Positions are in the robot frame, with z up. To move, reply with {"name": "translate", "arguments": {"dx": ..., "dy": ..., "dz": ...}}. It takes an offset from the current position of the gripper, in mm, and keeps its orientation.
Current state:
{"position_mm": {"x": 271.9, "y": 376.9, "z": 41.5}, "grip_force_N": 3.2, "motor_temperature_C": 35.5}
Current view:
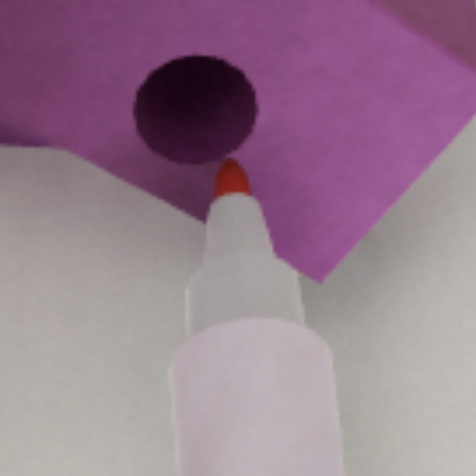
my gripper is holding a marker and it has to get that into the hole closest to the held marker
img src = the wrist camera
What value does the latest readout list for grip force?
3.2 N

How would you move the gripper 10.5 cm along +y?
{"name": "translate", "arguments": {"dx": 0.0, "dy": 105.0, "dz": 0.0}}
